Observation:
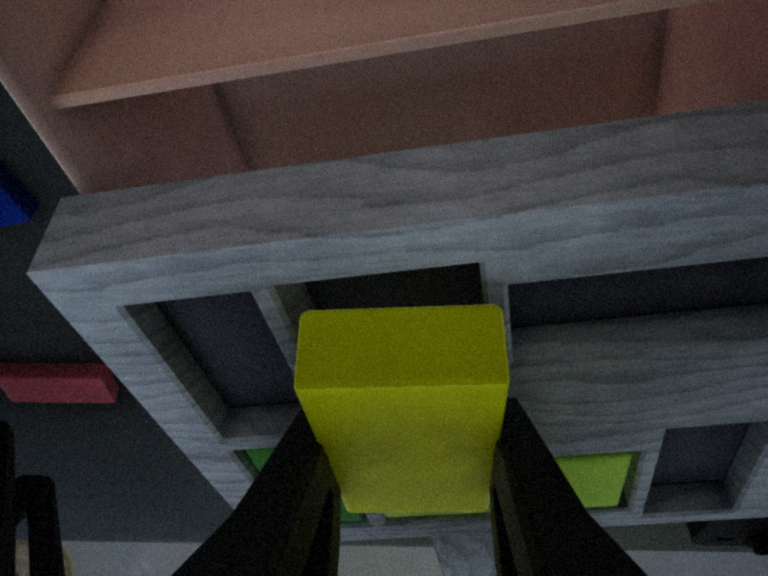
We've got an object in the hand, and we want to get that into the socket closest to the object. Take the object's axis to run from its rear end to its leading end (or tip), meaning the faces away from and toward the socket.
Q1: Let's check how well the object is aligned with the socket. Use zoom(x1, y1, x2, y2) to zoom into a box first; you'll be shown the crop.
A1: zoom(170, 140, 560, 530)
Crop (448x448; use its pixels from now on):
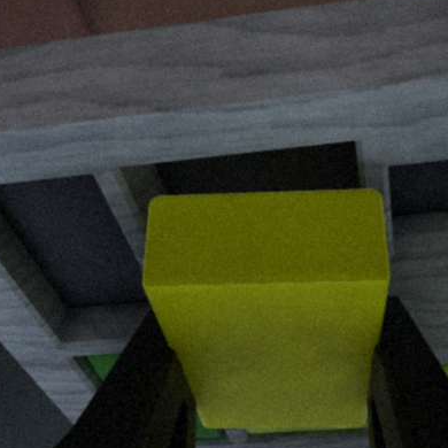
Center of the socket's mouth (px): (270, 281)
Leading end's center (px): (275, 289)
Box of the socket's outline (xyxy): [113, 141, 382, 374]
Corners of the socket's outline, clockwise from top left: (113, 169), (359, 141), (382, 361), (211, 374)
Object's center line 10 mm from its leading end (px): (275, 352)
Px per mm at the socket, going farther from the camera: 3.4
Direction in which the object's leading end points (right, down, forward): [0.01, -0.83, 0.55]
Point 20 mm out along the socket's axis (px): (271, 401)
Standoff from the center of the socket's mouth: 3.3 mm
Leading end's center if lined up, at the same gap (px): (270, 300)
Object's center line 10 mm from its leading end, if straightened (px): (276, 349)
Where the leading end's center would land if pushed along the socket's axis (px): (274, 271)
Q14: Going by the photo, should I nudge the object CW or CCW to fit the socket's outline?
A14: Nudge it 6° CCW.
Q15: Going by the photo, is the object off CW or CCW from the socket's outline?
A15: It's off 6° CW.
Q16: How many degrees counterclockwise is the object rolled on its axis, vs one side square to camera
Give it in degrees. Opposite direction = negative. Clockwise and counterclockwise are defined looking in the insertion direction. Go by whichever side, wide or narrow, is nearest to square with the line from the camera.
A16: 2
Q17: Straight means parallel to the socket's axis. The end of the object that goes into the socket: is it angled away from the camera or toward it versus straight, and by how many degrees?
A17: Toward the camera, 6°
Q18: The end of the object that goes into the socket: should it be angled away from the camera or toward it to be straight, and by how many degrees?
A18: Away from the camera, 6°
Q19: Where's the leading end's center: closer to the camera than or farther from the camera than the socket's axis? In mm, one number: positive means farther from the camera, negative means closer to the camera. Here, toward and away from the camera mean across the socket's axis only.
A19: -3.0
